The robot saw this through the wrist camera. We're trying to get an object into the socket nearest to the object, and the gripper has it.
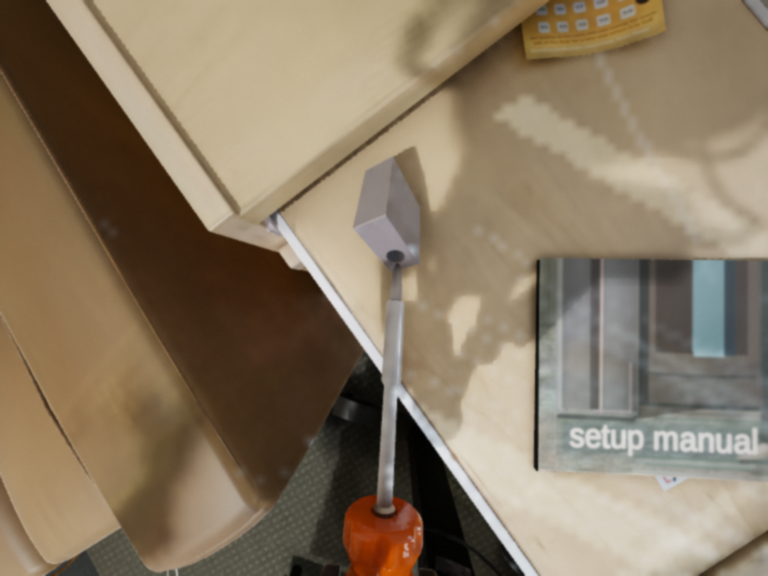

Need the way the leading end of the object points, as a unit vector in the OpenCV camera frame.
[0.07, -0.94, 0.34]
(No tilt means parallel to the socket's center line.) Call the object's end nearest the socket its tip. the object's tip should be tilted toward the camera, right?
no
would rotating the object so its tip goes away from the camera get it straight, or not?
yes
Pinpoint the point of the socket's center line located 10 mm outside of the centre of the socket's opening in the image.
(394, 271)
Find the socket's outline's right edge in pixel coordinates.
(405, 257)
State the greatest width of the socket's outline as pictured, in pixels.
19
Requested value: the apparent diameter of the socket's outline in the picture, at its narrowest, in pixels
12
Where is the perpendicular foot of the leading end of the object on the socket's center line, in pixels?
(395, 258)
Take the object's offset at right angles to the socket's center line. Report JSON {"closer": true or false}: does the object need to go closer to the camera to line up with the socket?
{"closer": true}
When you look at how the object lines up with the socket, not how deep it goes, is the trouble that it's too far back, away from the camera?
Yes
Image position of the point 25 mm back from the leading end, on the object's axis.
(395, 308)
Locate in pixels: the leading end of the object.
(397, 263)
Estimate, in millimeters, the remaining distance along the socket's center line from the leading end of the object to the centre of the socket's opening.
1.5 mm
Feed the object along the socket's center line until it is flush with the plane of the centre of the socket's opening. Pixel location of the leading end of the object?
(397, 261)
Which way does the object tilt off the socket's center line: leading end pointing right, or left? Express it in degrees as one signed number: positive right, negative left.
-0.8
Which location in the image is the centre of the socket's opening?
(395, 256)
